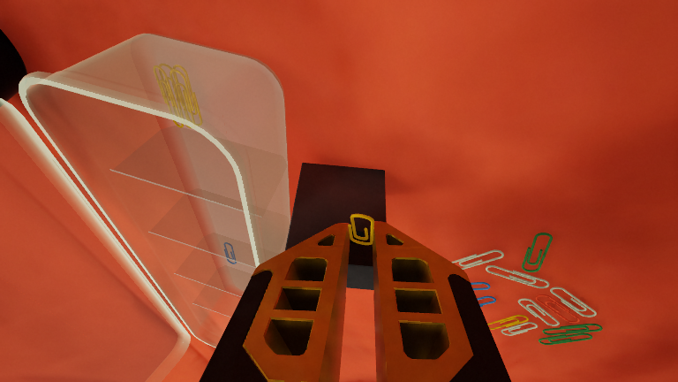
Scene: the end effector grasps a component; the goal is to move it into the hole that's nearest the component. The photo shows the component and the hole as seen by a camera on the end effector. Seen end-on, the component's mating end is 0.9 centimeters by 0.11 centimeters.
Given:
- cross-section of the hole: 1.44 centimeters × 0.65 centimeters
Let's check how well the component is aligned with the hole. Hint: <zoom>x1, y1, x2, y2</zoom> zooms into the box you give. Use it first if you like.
<zoom>290, 190, 410, 310</zoom>
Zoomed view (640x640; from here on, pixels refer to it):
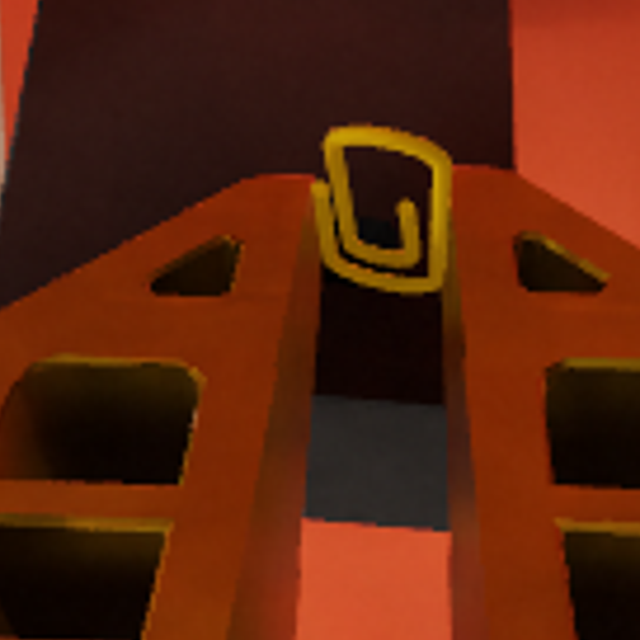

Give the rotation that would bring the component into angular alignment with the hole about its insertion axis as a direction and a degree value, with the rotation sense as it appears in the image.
anticlockwise 9 deg

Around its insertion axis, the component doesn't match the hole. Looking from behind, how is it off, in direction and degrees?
Clockwise by 9°

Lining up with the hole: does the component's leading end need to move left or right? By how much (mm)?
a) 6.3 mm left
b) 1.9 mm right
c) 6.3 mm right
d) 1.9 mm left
a

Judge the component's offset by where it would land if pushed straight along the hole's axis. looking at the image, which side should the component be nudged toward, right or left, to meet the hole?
left

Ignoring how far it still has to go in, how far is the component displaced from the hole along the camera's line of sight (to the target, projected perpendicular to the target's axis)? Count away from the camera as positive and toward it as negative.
-5.7 mm

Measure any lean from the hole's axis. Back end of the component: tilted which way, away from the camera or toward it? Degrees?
Toward the camera, 19°

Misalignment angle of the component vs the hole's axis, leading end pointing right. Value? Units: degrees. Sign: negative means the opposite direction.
5

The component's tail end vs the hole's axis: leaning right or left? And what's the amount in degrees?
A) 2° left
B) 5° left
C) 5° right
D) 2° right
B

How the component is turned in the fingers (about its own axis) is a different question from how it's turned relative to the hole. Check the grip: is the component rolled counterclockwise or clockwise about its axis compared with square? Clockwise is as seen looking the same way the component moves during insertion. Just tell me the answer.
Clockwise
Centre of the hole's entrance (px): (307, 246)
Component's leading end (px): (384, 283)
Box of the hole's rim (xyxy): [213, 204, 399, 289]
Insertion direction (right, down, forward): [-0.06, 0.65, 0.75]
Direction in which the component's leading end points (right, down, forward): [0.08, 0.39, 0.92]
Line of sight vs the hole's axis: 34°
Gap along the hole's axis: 5.6 mm
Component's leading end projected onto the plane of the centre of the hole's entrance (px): (376, 322)
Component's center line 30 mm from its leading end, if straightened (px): (438, 23)
